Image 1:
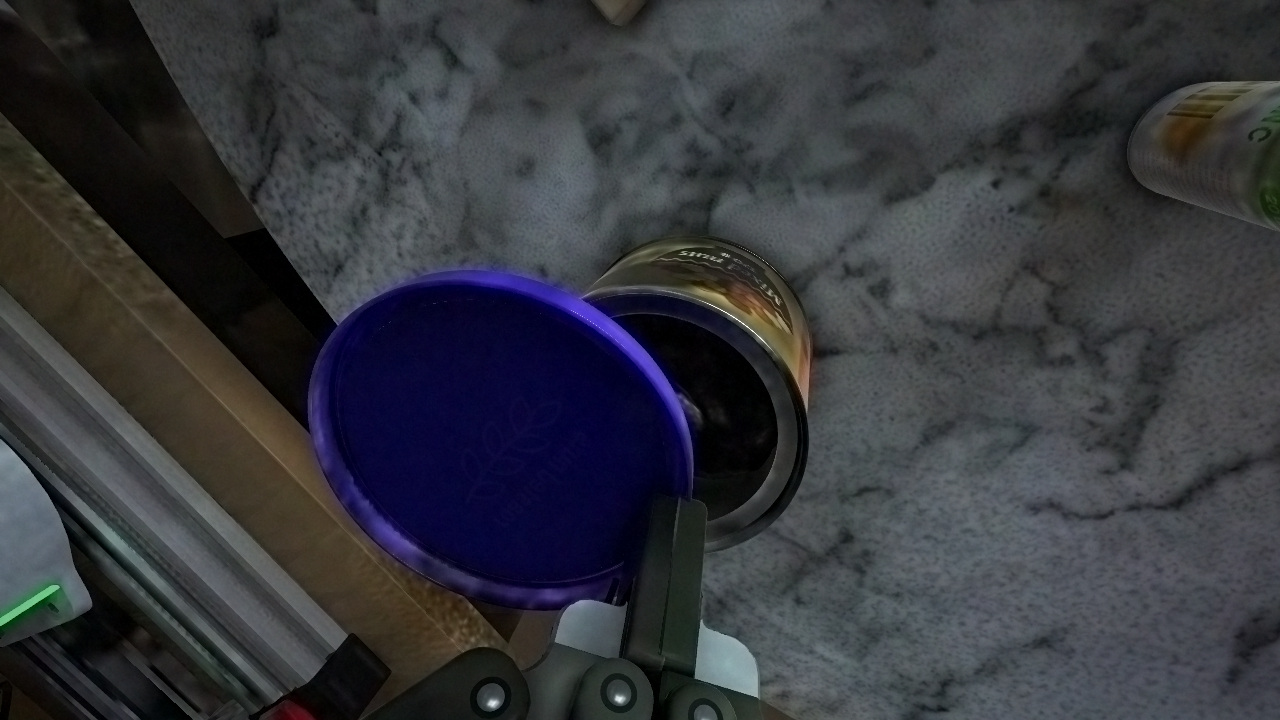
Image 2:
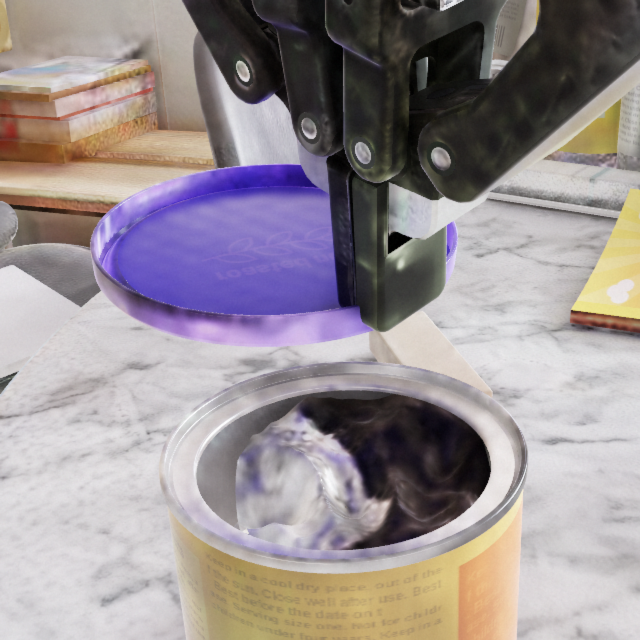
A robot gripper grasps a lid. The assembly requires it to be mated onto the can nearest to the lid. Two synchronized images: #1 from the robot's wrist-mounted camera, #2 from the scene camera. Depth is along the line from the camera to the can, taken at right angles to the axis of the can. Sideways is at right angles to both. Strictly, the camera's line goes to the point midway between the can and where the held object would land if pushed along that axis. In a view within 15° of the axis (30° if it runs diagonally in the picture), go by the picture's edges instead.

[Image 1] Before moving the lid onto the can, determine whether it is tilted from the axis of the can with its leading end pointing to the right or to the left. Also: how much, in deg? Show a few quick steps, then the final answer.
Leading end at (507, 447)
10 mm back along its center line: (490, 474)
If it were straight, that would be at (486, 471)
The difference has a component of 4.5 px to the right
At about 4.66 px/mm, that's 4.5 / 4.66 = 1.0 mm
Its back end leans asin(1.0 / 10) = 6° that way, so its leading end points to the left
So: Left, 6 degrees
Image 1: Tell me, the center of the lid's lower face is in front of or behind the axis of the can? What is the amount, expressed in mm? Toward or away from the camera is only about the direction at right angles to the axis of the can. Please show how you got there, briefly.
Image 1: leading end at (507, 447), can at (650, 435)
Image 2: leading end at (276, 259), can at (341, 443)
Let g be the gap along the axis, d the offset away from image 1's camera, and s the offset to the right in image 1
s ≈ -28.4 mm
In image 1 it looks 17.0 mm out along the axis: 0.56 g + 0.82 d + 0.12 s = 17.0
In image 2 it looks 45.1 mm out along the axis: 0.85 g - 0.26 d - 0.46 s = 45.1
Solving: g = 37.5 mm, d = -0.7 mm
So: In front, 0.7 mm
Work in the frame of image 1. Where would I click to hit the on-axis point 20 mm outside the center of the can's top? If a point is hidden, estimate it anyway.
(631, 474)
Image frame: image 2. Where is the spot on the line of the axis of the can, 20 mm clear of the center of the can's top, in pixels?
(337, 368)
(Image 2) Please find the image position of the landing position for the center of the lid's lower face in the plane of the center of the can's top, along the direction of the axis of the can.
(286, 395)
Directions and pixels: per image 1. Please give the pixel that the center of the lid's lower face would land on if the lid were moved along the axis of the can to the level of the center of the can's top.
(567, 378)
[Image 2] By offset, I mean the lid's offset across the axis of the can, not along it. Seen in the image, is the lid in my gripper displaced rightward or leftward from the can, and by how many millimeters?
Leftward, 12.7 mm
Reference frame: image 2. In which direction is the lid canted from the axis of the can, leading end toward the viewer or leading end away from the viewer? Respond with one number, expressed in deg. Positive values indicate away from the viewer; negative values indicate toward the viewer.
5
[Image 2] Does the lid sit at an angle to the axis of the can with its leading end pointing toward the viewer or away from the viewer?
Away
